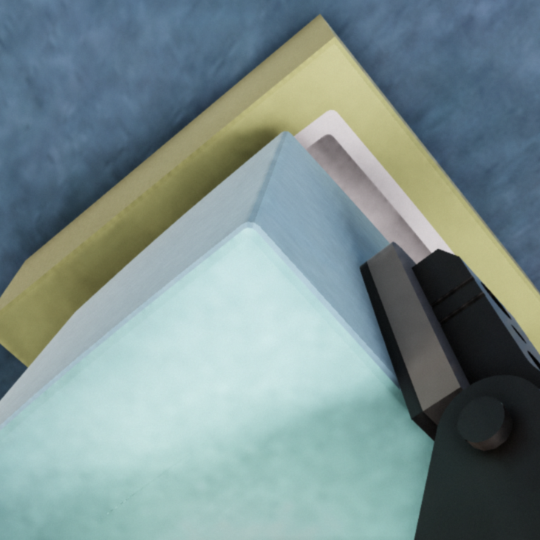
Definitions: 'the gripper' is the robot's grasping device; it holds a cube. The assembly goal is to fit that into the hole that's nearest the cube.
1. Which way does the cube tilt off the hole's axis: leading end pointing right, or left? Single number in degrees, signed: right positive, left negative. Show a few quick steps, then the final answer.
Leading end at [273, 333]
50 mm back along its center line: [252, 477]
If it were straight, that would be at [280, 511]
The difference has a component of 24.2 px left
At about 6.0 px/mm, that's 24.2 / 6.0 = 4.0 mm
Its rear end leans asin(4.0 / 50) = 5° that way, so its leading end points right
Answer: 5

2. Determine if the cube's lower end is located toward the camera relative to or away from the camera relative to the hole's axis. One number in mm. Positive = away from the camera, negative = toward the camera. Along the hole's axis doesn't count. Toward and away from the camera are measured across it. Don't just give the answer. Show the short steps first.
Leading end at [273, 333], hole at [304, 314]
Gap along the axis ≈ 17.0 mm
Pushed straight in, it lands at [272, 294]
Its miss has a component of 21.8 px toward the camera
Scale that way ≈ 3.2 px/mm
Offset = 21.8 / 3.2 = 6.8 mm
Answer: -6.8

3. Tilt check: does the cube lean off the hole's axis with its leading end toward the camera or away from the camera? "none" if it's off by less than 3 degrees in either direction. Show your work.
If it were straight, the cube would be seen about 36° from end-on
It's seen about 28° from end-on
Its rear end leans 36 - 28 = 8° toward the camera, so its leading end points away from the camera
Answer: Away

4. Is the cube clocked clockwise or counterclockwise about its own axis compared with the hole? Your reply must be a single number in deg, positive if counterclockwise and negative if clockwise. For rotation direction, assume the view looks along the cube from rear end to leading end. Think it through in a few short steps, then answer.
Across its leading end, its midline runs from [171, 224] to [370, 437]
Matched to the hole, that would run from [176, 220] to [365, 440]
So it's rolled about 2° counterclockwise
Answer: 2
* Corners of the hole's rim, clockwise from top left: [111, 296], [329, 129], [499, 333], [284, 460]
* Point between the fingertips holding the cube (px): [241, 407]
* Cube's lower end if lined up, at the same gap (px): [308, 354]
